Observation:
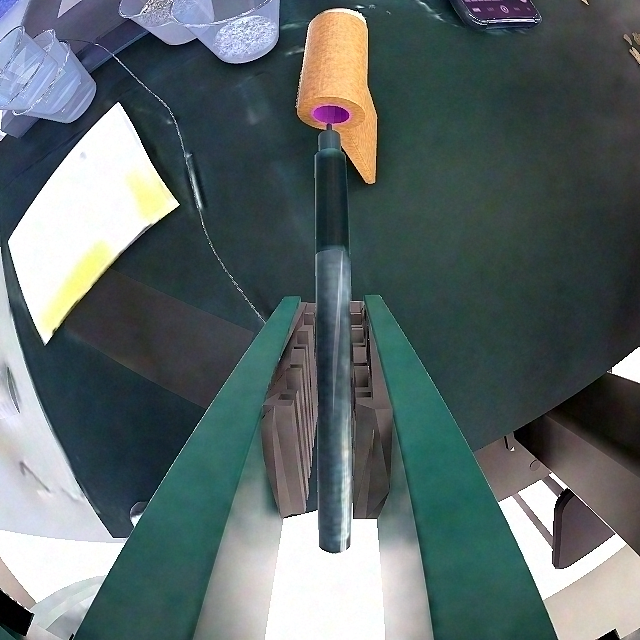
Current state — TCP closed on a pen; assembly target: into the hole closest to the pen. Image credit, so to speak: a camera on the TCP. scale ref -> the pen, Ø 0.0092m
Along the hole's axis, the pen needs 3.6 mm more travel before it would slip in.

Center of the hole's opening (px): (331, 114)
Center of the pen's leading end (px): (329, 123)
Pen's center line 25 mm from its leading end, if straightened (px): (323, 195)
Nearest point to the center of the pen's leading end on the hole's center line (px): (330, 124)
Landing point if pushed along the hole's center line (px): (329, 114)
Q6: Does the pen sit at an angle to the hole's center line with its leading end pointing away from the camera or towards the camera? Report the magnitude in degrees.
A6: 12.4° away
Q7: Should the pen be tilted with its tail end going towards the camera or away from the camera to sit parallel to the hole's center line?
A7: Away
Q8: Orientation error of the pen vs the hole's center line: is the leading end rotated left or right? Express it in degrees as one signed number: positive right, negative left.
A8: -4.5
